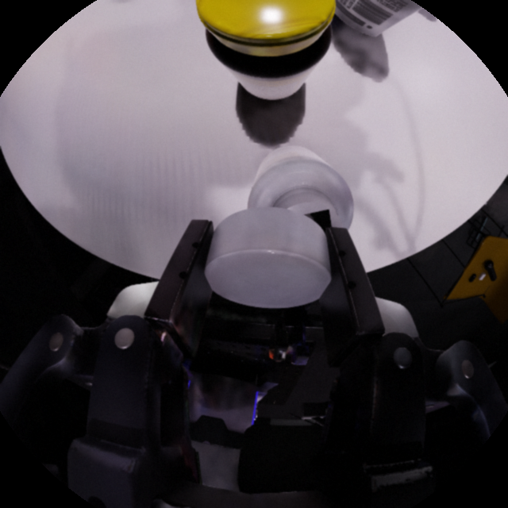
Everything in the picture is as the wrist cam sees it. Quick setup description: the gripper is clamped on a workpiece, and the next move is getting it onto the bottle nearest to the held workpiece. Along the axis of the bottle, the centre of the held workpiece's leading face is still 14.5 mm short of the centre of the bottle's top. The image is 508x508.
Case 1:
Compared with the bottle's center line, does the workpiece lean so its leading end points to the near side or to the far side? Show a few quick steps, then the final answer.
Leading end at (269, 249)
10 mm back along its center line: (268, 275)
If it were straight, that would be at (268, 267)
The difference has a component of 8.5 px to the far side
At about 2.49 px/mm, that's 8.5 / 2.49 = 3.4 mm
Its back end leans asin(3.4 / 10) = 20° that way, so its leading end points to the near side
=> Near side
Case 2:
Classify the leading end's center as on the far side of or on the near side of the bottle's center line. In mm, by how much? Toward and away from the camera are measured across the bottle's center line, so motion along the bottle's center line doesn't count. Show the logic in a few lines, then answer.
Leading end at (269, 249), bottle at (307, 237)
Gap along the axis ≈ 14.5 mm
Pushed straight on, it lands at (270, 228)
Its miss has a component of 12.5 px to the near side
Scale that way ≈ 2.14 px/mm
Offset = 12.5 / 2.14 = 5.8 mm
=> 5.8 mm to the near side
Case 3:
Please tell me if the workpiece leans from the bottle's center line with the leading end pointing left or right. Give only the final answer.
Right
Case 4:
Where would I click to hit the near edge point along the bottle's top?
(305, 202)
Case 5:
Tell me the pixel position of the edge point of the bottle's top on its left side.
(270, 241)
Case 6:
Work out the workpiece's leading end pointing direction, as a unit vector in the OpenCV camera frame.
[0.09, -0.83, 0.55]
